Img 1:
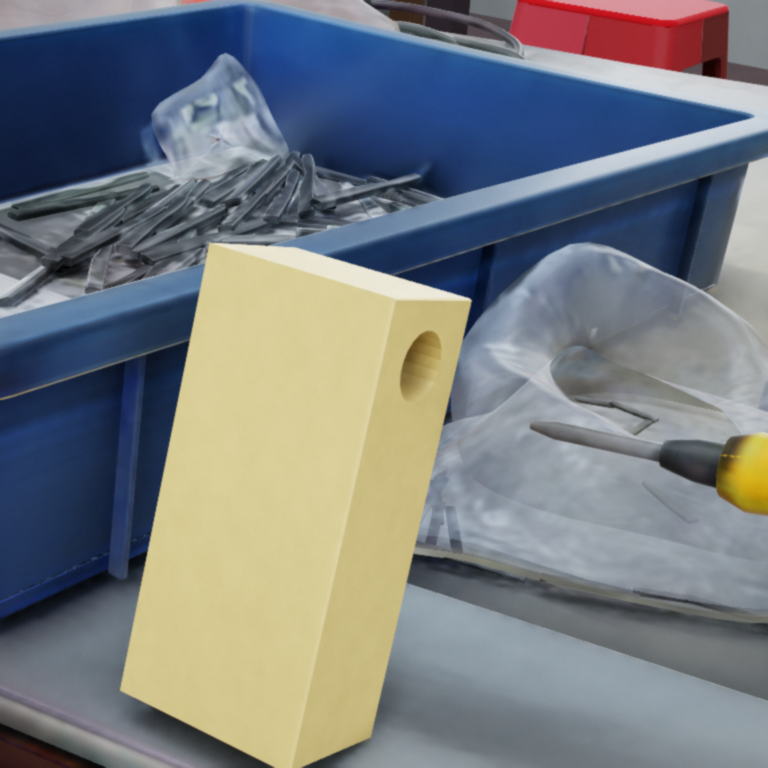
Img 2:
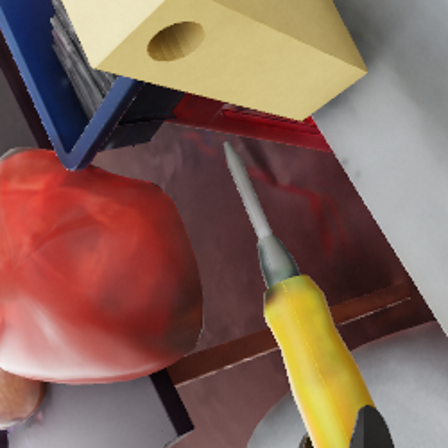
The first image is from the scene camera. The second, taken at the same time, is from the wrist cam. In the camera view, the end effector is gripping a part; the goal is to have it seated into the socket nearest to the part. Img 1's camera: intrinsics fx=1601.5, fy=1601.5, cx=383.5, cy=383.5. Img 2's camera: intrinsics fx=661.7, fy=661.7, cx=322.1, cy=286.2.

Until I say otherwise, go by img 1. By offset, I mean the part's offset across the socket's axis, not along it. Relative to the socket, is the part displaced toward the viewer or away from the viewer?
Toward the viewer
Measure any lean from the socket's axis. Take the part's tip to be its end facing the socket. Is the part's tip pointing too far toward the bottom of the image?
Yes
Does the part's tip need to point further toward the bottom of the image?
No
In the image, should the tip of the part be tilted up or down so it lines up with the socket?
up
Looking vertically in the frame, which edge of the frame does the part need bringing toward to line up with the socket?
The top edge
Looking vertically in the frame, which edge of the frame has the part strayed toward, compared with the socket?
The bottom edge
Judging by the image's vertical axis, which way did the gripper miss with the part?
Down
